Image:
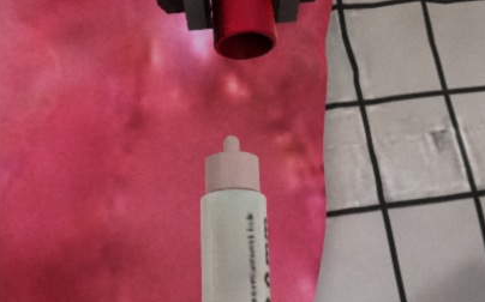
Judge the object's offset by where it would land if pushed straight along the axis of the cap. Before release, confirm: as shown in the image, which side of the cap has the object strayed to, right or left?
Left
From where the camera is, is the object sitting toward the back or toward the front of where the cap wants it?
front
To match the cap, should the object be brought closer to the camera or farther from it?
Farther
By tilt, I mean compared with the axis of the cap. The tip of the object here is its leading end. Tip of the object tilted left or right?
Right
